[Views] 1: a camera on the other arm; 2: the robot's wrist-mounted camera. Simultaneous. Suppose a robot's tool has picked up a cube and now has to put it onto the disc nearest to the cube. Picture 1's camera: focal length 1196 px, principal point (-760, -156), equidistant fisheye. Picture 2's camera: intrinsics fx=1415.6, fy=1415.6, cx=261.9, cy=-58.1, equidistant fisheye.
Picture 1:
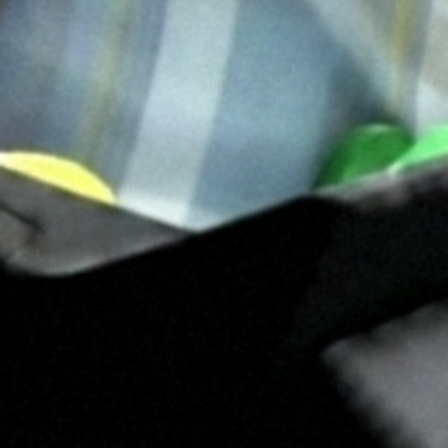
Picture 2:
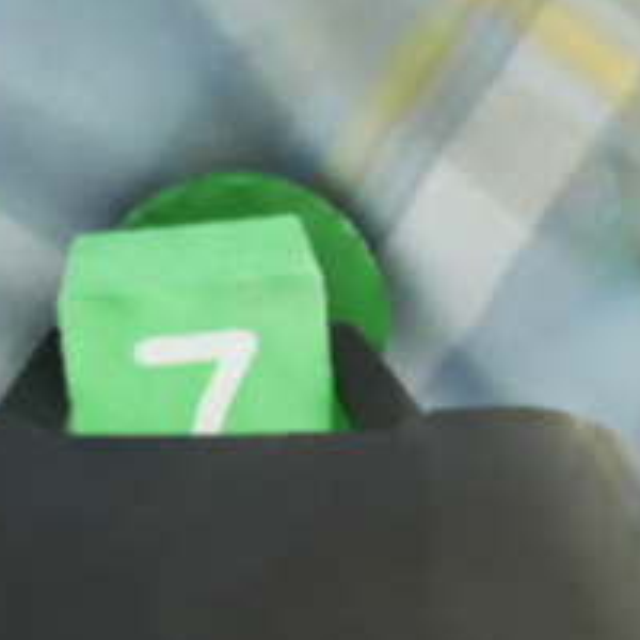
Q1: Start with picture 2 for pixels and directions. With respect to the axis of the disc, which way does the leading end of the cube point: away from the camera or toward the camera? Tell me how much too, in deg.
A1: Away, 5 deg
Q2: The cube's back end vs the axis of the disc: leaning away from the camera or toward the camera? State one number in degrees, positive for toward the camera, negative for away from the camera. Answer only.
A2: 5
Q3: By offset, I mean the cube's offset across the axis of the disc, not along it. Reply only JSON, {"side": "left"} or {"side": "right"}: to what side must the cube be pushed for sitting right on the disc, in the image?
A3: {"side": "right"}
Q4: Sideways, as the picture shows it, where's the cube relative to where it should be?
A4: Too far left
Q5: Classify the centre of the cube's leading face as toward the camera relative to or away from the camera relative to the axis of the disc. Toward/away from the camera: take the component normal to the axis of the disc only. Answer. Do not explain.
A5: Toward
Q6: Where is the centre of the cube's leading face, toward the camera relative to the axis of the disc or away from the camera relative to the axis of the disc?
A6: Toward
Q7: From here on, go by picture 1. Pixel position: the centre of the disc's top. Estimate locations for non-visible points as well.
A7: (381, 235)
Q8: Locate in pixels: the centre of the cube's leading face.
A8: (408, 228)
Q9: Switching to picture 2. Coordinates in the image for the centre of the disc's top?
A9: (236, 331)
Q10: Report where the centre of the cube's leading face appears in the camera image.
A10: (197, 330)
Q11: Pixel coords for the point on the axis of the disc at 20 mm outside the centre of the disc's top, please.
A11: (244, 390)
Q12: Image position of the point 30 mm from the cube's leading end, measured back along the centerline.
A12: (202, 411)
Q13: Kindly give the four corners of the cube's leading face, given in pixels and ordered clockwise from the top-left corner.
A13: (72, 233), (299, 212), (317, 420), (99, 442)
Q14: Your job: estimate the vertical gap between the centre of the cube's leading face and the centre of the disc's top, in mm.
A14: 12.4 mm
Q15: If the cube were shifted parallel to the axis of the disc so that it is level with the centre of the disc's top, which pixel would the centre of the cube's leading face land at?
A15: (195, 297)
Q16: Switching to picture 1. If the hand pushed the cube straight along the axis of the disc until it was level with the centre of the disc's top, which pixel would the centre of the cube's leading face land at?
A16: (365, 222)
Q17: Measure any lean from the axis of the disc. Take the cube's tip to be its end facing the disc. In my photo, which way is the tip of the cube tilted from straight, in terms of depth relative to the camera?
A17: Away from the camera
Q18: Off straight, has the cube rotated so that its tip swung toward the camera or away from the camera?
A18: Away from the camera
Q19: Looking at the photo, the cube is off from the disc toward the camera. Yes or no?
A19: Yes
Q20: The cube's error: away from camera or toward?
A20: Toward the camera.
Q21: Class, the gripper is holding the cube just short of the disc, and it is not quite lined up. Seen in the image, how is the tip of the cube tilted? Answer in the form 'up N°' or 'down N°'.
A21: down 4°
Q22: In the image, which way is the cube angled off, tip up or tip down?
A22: Tip down
